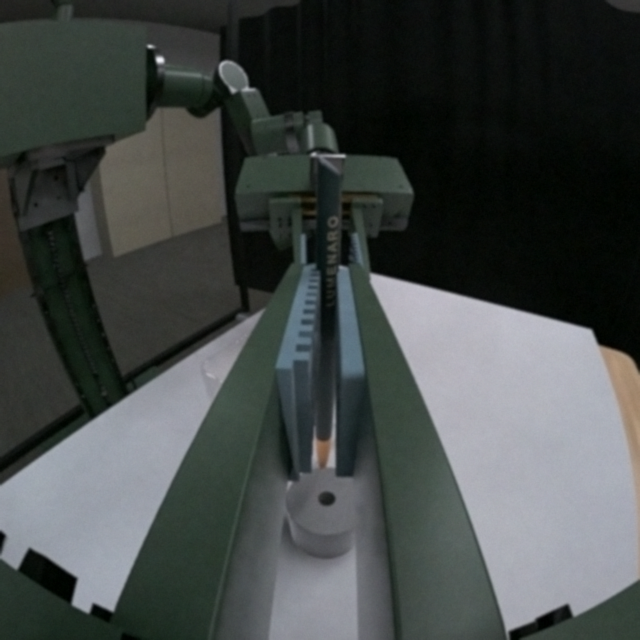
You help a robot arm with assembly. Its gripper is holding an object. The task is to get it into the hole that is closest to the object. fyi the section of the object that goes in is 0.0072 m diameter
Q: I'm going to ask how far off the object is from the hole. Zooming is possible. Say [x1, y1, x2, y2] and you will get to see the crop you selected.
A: [260, 420, 360, 520]
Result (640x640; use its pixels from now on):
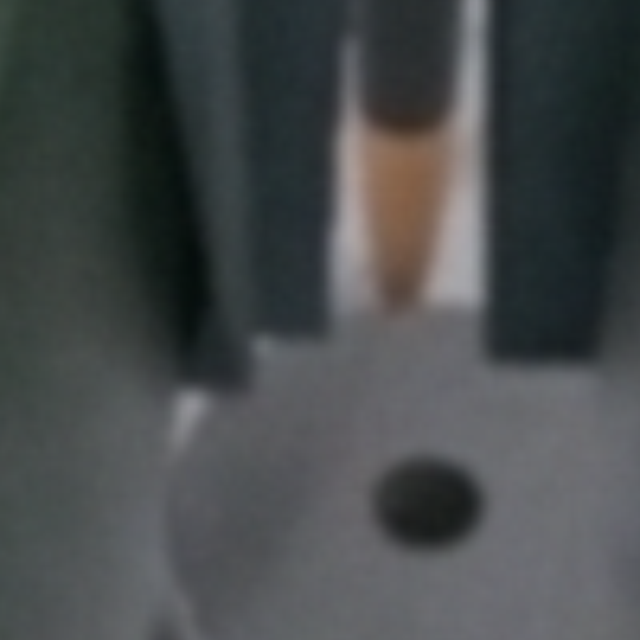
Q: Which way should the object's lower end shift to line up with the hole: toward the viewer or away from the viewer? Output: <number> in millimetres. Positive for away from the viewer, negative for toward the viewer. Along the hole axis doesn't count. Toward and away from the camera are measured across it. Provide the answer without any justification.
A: -7.8
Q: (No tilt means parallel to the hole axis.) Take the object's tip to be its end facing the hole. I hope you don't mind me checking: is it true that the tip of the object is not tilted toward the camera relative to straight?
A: Yes
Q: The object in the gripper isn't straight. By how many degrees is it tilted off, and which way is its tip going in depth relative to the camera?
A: 12°, tip away from the camera
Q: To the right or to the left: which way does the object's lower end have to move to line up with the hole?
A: Right
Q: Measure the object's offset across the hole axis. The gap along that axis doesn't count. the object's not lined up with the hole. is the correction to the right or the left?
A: to the right
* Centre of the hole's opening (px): (428, 503)
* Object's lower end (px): (400, 318)
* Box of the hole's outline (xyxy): [371, 457, 484, 551]
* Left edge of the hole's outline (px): (371, 502)
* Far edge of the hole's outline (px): (428, 457)
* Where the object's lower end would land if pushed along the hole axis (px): (399, 431)
